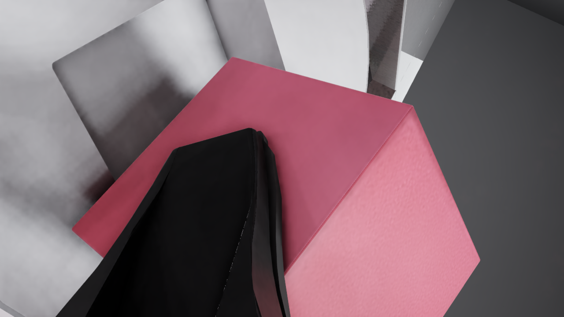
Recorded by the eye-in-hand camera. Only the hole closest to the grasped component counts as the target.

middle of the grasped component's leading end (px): [215, 204]
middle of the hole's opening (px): [201, 106]
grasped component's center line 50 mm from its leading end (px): [344, 276]
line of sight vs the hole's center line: 37°
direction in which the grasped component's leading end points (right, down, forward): [-0.66, -0.27, 0.71]
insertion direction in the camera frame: [-0.67, -0.27, 0.70]
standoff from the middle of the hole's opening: 7.3 mm
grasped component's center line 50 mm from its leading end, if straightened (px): [347, 276]
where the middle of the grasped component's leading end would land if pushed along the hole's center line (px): [200, 196]

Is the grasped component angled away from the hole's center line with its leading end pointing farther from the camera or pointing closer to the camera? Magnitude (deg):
farther, 1°

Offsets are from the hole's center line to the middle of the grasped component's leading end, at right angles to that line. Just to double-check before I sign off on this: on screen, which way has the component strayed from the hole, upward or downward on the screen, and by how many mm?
Downward, 23.5 mm

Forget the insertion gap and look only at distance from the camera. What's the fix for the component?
Move it toward the camera.

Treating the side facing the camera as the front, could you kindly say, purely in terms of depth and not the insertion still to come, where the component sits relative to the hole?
Behind it

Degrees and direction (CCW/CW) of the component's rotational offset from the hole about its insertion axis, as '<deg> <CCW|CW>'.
14 CCW

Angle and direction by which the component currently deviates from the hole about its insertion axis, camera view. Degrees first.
14° counterclockwise

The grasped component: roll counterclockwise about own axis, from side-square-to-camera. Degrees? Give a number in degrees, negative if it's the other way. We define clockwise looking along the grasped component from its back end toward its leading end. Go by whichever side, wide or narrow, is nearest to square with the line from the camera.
-15
